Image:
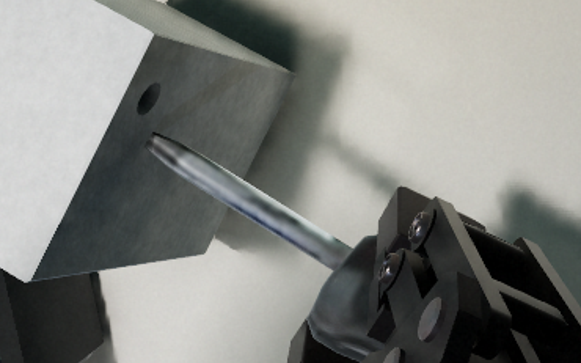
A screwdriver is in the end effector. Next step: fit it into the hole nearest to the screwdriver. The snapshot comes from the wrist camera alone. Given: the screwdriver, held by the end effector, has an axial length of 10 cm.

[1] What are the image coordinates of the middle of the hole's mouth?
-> (148, 99)
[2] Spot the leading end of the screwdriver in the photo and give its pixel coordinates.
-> (149, 139)
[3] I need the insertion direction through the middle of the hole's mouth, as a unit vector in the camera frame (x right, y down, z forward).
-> [-0.86, -0.46, 0.19]
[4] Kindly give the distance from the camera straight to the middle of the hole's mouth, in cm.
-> 20.1 cm
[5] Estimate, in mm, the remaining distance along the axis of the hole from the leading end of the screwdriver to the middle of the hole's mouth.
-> 1.1 mm
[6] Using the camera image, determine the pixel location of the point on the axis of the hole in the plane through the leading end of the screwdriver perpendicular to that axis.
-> (154, 101)
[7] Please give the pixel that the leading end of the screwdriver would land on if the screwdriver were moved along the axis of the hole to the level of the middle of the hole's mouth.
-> (144, 136)
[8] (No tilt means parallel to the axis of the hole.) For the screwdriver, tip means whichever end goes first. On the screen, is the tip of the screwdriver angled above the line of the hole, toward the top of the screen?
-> Yes
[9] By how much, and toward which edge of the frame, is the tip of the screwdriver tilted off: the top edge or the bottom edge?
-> 4° toward the top edge
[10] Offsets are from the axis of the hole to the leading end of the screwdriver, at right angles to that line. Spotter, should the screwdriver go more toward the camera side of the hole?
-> Yes
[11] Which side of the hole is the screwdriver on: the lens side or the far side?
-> the far side
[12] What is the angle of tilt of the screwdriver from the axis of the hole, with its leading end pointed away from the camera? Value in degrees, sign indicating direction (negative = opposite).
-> -14
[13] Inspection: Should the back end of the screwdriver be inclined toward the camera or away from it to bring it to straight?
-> The back end should be inclined 14° toward the camera.
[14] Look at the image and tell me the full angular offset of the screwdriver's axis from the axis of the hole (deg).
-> 15
